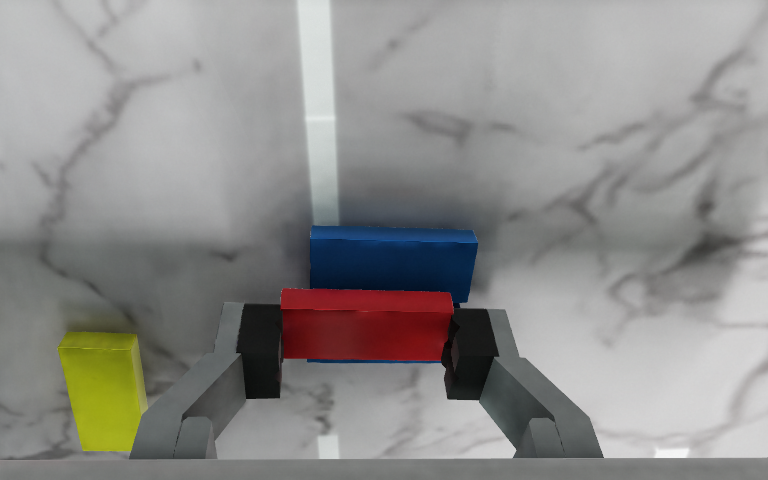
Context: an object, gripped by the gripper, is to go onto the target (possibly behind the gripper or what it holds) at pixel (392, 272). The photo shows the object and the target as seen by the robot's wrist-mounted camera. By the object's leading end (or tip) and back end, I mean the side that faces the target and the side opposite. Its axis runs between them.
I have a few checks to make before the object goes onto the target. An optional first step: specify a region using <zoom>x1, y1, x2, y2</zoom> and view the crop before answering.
<zoom>160, 70, 570, 480</zoom>
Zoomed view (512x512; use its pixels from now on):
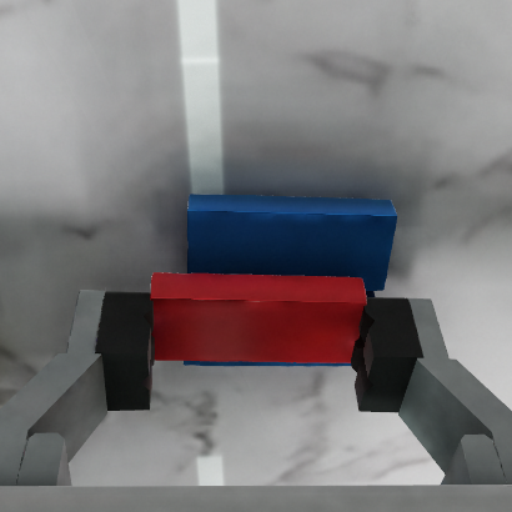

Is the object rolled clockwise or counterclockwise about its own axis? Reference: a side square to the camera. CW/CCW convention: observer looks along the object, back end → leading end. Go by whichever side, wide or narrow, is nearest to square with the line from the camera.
clockwise

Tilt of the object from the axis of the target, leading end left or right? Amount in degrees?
right, 1°

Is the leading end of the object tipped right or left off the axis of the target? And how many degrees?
right, 1°

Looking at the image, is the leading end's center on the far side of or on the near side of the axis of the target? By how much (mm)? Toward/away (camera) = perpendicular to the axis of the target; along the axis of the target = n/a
far side, 9.5 mm

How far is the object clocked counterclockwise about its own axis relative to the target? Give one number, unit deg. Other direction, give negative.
-1

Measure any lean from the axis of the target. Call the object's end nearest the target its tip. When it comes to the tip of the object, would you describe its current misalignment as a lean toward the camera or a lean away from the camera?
Toward

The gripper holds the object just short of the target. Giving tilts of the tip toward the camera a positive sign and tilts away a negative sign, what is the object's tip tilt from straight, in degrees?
+8°
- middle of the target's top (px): (290, 253)
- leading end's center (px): (255, 306)
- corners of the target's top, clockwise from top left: (186, 209), (399, 215), (385, 292), (185, 289)
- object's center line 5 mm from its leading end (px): (256, 324)
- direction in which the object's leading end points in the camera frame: [-0.05, -0.65, 0.76]
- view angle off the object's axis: 48°
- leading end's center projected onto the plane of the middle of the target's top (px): (255, 292)
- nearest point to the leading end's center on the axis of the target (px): (292, 266)
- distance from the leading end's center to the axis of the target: 12.6 mm
